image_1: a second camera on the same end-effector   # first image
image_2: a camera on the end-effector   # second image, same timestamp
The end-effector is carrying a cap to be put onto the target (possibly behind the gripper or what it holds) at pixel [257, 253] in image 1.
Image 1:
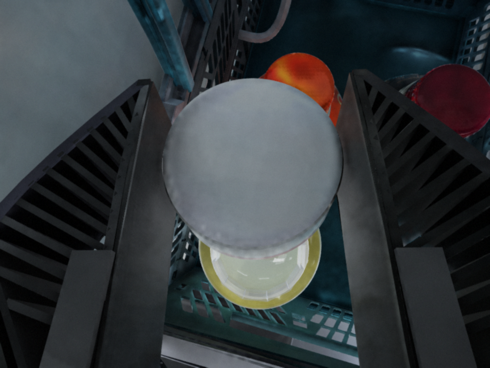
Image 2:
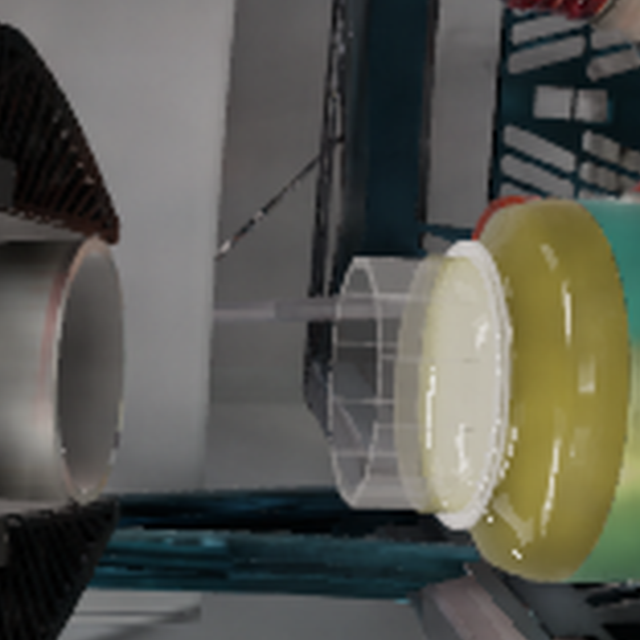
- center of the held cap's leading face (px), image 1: [254, 180]
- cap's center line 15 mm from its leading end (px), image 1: [251, 155]
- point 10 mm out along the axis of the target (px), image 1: [256, 257]
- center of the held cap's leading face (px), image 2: [93, 371]
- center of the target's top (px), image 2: [351, 381]
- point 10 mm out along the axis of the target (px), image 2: [277, 379]
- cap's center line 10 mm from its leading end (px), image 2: [29, 370]
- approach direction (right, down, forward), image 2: [0.95, 0.01, 0.30]
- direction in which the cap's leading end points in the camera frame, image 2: [1.00, 0.04, 0.04]
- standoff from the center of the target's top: 34 mm
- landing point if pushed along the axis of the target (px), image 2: [321, 377]
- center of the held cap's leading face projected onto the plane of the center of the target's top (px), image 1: [258, 189]
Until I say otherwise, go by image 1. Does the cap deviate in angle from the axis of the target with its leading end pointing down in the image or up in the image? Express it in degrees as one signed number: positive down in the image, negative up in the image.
16
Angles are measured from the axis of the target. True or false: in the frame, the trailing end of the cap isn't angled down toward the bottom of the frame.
True
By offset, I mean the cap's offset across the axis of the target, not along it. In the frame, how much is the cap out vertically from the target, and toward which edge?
23 mm, toward the top edge
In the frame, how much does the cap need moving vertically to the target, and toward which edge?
23 mm, toward the bottom edge
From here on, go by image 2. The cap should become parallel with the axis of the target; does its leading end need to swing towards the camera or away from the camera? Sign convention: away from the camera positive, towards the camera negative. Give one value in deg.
16
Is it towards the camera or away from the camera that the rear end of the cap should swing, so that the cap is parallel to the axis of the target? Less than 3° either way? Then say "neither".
towards
